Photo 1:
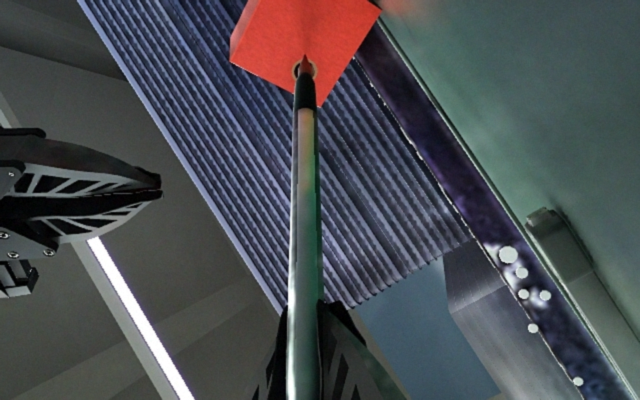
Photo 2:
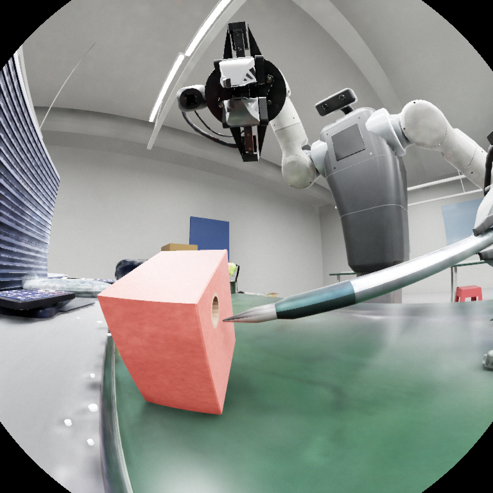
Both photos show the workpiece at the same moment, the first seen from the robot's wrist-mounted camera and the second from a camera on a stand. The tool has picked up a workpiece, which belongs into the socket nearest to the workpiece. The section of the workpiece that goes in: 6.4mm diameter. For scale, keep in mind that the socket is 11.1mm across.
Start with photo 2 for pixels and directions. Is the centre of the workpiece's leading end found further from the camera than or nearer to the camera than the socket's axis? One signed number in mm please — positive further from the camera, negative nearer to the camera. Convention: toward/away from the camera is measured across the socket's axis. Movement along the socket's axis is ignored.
+8.4
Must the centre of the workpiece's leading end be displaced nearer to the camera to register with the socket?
yes
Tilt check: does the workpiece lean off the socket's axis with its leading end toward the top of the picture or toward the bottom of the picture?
down
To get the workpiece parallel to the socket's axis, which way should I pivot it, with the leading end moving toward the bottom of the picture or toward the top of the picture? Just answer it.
up
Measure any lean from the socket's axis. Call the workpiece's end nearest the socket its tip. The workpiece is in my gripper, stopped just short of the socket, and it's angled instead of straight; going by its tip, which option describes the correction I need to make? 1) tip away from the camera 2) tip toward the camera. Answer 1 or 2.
2
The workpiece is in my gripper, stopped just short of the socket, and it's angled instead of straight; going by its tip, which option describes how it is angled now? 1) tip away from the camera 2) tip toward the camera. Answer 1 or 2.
1
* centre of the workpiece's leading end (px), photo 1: x=305, y=55
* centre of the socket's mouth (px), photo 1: x=304, y=71
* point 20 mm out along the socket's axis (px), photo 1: x=309, y=87
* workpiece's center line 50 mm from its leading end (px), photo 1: x=305, y=112
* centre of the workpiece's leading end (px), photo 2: x=222, y=320
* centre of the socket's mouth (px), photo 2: x=215, y=310
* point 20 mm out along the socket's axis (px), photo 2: x=268, y=310
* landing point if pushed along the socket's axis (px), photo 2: x=220, y=320
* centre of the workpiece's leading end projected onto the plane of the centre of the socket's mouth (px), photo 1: x=304, y=54
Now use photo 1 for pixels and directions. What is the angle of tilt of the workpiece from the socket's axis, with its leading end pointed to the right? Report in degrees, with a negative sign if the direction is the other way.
+9
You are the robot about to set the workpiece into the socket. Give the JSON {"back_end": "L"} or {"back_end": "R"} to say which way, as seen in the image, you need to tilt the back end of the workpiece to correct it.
{"back_end": "R"}
